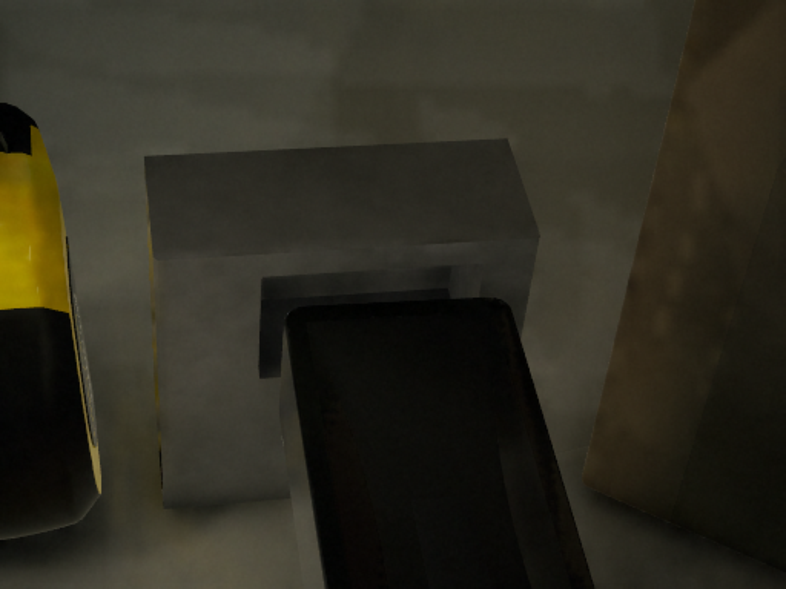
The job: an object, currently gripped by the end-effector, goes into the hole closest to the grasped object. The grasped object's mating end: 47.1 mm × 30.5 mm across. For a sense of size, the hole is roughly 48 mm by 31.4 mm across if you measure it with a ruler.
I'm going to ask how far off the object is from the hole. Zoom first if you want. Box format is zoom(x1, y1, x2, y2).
zoom(120, 70, 600, 550)
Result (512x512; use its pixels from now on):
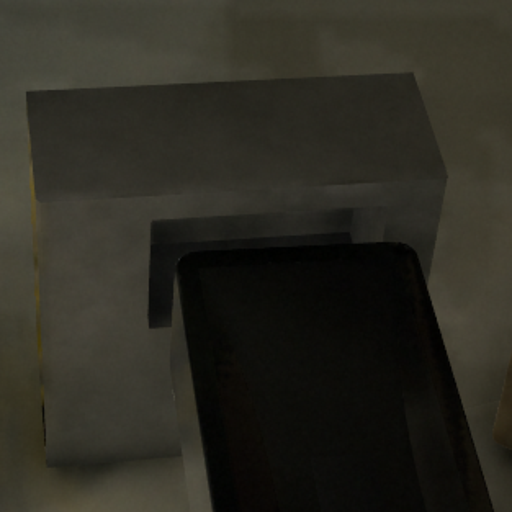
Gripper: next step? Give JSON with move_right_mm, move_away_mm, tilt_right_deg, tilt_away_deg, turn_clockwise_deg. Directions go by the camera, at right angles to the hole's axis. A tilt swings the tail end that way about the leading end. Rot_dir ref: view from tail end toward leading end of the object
{"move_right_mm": -3.0, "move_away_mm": 4.4, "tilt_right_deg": 0, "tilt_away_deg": 1, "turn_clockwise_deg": -1}
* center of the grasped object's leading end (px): (288, 300)
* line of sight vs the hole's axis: 47°
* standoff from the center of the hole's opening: 14.0 mm
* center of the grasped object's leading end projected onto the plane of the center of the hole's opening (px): (276, 250)
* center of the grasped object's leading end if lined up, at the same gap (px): (276, 318)
